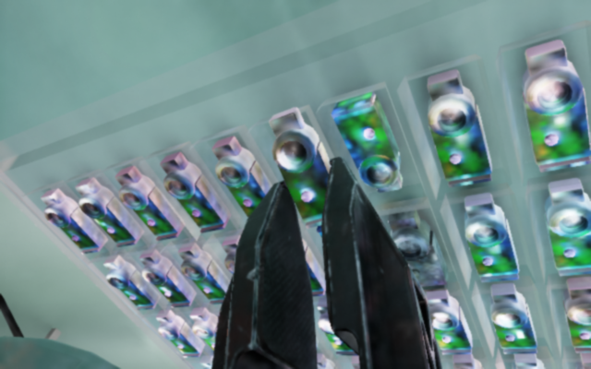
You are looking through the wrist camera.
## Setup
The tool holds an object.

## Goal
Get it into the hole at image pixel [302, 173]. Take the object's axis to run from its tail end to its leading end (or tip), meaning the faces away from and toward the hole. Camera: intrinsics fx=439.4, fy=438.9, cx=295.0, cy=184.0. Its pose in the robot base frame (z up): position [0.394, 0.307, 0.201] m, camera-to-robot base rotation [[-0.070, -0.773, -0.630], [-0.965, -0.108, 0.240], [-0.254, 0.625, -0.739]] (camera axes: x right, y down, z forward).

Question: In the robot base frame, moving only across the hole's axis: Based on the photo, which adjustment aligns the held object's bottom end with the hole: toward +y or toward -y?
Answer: +y

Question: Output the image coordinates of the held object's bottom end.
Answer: (307, 162)

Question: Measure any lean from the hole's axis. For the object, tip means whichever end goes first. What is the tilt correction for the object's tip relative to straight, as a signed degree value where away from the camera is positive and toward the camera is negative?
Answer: -15.2°

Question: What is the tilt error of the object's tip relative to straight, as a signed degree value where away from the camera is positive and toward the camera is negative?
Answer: +15.2°

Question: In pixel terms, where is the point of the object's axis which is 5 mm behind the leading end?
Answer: (304, 169)

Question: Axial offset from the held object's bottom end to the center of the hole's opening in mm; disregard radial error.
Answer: 8.9 mm

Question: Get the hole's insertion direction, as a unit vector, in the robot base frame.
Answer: [0.00, 0.00, -1.00]

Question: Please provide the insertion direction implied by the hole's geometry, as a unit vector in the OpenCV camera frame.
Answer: [0.25, -0.62, 0.74]

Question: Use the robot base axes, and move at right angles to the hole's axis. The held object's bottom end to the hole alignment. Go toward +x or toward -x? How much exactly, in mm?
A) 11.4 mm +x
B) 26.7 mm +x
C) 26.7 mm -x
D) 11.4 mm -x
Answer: D

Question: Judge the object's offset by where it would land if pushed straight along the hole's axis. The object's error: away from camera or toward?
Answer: Toward the camera.

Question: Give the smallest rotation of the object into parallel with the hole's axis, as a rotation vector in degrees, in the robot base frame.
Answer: [-5, -14, 0]

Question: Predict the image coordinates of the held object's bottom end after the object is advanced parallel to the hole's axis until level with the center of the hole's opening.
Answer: (314, 145)

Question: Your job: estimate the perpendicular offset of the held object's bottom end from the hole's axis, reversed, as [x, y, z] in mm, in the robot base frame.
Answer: [-11.4, 4.4, 0.0]

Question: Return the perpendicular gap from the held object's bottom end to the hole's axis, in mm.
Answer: 12.2
